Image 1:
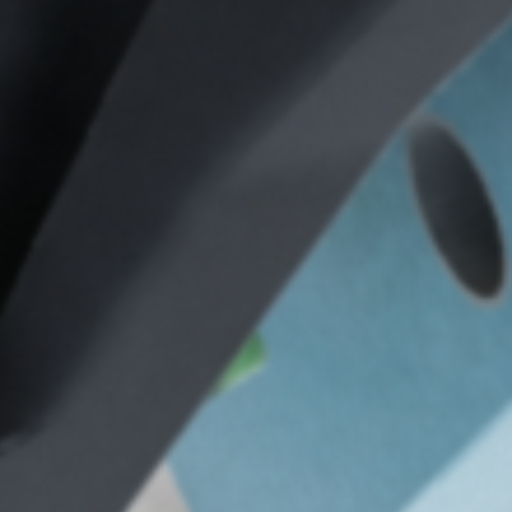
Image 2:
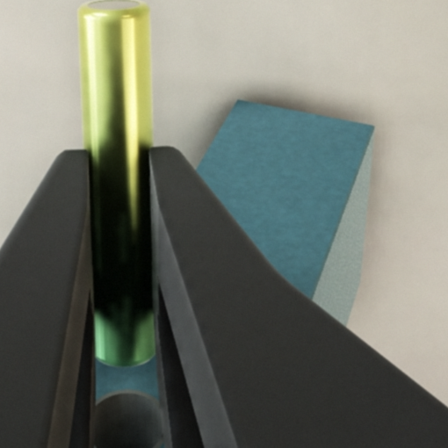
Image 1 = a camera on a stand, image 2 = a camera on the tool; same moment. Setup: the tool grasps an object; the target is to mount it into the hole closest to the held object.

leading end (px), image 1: (245, 284)
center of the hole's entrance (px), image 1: (456, 210)
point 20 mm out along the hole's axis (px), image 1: (99, 357)
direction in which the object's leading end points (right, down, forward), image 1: [0.85, -0.52, 0.01]
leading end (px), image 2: (125, 357)
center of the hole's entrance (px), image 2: (125, 424)
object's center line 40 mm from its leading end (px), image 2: (114, 17)
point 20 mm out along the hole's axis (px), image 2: (118, 301)
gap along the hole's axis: 11.8 mm
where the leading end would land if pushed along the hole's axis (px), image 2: (129, 426)
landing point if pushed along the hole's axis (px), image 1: (453, 199)
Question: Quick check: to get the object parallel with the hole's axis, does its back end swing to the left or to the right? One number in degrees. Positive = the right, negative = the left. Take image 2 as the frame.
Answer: -1
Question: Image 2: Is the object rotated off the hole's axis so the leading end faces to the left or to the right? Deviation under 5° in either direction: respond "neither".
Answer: neither
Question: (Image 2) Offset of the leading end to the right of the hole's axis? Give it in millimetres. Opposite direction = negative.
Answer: 0.4
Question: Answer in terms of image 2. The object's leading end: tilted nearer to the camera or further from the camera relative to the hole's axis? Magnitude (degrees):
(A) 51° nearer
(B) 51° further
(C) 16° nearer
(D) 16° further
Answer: C
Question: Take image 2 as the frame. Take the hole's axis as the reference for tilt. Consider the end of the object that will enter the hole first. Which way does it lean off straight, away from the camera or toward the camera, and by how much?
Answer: Toward the camera, 16°
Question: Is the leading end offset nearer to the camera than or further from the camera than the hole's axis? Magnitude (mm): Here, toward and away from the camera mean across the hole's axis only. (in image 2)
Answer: nearer, 0.4 mm
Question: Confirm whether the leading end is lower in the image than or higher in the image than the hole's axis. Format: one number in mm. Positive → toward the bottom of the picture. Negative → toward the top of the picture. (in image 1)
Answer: -0.6
